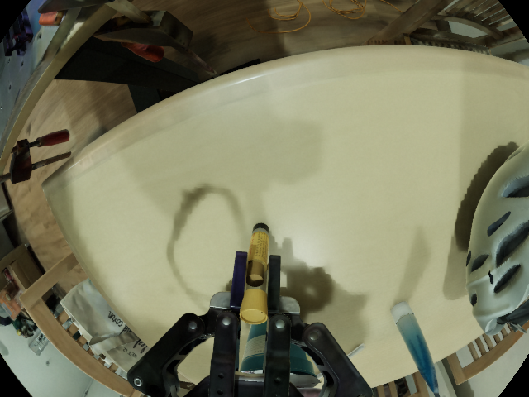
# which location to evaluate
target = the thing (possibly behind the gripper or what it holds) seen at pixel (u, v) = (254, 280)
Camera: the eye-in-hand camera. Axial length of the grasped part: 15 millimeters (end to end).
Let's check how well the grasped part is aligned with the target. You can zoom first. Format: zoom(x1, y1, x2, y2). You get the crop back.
zoom(210, 240, 310, 340)
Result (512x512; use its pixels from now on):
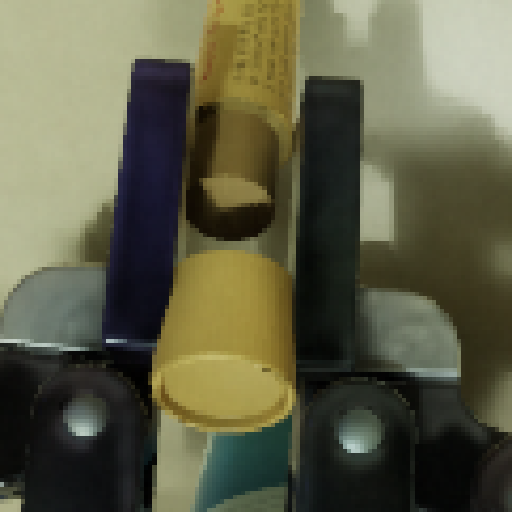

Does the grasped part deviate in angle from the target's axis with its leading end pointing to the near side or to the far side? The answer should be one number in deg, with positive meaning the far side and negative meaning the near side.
-2
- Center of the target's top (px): [228, 209]
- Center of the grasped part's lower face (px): [231, 290]
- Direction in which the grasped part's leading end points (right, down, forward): [0.03, -0.40, 0.92]
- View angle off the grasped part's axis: 50°

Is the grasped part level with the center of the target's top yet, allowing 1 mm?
No
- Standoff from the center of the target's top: 13.4 mm
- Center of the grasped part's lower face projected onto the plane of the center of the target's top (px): [240, 211]
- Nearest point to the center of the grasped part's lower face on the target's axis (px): [217, 287]
